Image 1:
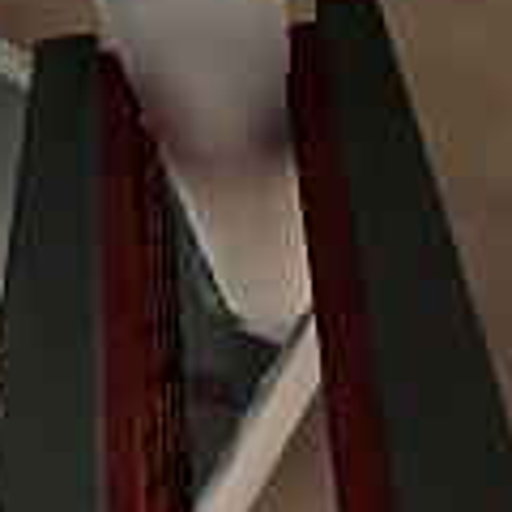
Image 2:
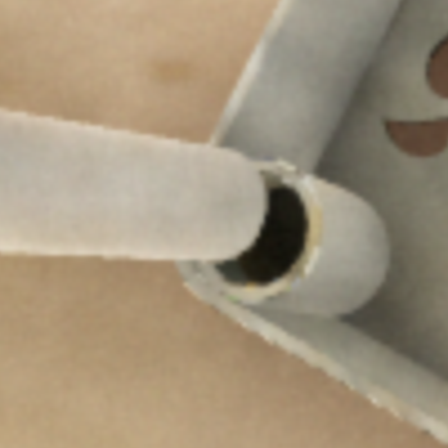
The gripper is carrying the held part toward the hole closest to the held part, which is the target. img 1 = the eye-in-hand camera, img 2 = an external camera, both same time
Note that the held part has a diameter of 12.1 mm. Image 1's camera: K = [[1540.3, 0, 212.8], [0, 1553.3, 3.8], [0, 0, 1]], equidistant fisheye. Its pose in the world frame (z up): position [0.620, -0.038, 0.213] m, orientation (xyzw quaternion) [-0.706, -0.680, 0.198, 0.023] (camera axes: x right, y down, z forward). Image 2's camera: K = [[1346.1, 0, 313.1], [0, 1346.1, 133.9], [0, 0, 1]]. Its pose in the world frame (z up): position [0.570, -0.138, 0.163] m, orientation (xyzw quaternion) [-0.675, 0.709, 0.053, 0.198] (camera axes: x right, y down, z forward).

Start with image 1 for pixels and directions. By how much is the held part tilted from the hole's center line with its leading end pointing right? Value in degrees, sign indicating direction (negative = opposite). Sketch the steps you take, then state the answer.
Leading end at [269, 277]
50 mm back along its center line: [236, 160]
If it were straight, that would be at [151, 201]
The difference has a component of 83.7 px right
At about 10.69 px/mm, that's 83.7 / 10.69 = 7.8 mm
Its back end leans asin(7.8 / 50) = 9° that way, so its leading end points left
So: -9
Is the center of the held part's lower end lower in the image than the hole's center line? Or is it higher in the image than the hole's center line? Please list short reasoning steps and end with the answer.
Leading end at [269, 277], hole at [254, 262]
Gap along the axis ≈ 3.2 mm
Pushed straight in, it lands at [274, 280]
Its miss has a component of 19.5 px down in the image
Scale that way ≈ 8.04 px/mm
Offset = 19.5 / 8.04 = 2.4 mm
So: lower
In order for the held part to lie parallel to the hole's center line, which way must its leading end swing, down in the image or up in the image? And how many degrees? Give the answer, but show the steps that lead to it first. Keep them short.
Leading end at [269, 277]
50 mm back along its center line: [236, 160]
If it were straight, that would be at [151, 201]
The difference has a component of 38.6 px up in the image
At about 10.9 px/mm, that's 38.6 / 10.9 = 3.5 mm
Its back end leans asin(3.5 / 50) = 4° that way, so its leading end points down in the image
So: 4° up
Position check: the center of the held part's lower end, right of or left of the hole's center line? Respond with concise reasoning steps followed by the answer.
Leading end at [269, 277], hole at [254, 262]
Gap along the axis ≈ 3.2 mm
Pushed straight in, it lands at [274, 280]
Its miss has a component of 20.0 px right
Scale that way ≈ 7.91 px/mm
Offset = 20.0 / 7.91 = 2.5 mm
So: right
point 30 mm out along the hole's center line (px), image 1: [191, 220]
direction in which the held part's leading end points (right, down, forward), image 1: [0.09, 0.38, 0.92]
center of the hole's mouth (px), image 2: [253, 229]
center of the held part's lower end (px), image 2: [220, 204]
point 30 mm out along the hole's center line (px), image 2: [121, 186]
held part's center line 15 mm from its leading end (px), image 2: [136, 195]
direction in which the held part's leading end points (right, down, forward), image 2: [0.49, 0.11, 0.86]
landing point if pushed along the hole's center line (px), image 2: [232, 208]
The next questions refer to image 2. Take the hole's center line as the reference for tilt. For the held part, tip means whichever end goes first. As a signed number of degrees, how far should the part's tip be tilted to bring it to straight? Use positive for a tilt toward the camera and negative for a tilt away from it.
-7°
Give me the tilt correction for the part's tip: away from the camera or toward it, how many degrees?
Away from the camera, 7°
